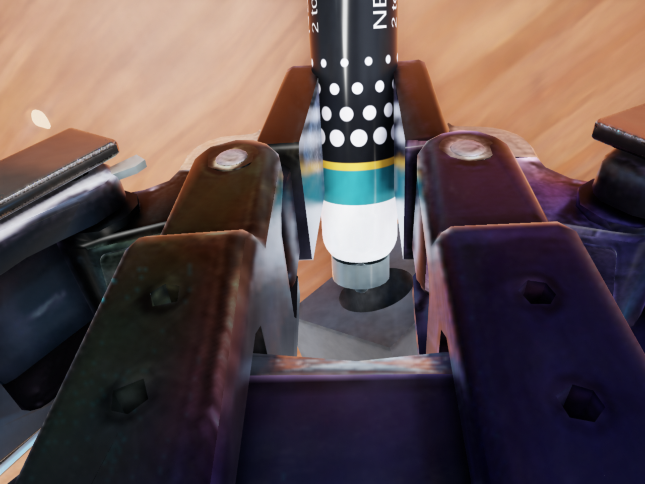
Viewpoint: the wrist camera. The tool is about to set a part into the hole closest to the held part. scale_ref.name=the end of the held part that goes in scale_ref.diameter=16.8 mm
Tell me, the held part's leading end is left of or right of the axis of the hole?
Left

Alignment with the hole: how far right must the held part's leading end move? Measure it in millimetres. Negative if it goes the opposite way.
3.4

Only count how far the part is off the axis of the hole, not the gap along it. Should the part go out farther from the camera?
Yes

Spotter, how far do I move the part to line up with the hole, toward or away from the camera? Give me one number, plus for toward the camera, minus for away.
-1.6 mm
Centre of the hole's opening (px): [375, 288]
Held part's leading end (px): [361, 292]
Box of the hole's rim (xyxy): [339, 268, 413, 312]
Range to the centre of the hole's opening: 11.9 cm
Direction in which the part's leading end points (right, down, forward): [0.06, 0.92, 0.39]
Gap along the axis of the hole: 1.4 mm
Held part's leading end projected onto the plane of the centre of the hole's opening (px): [363, 297]
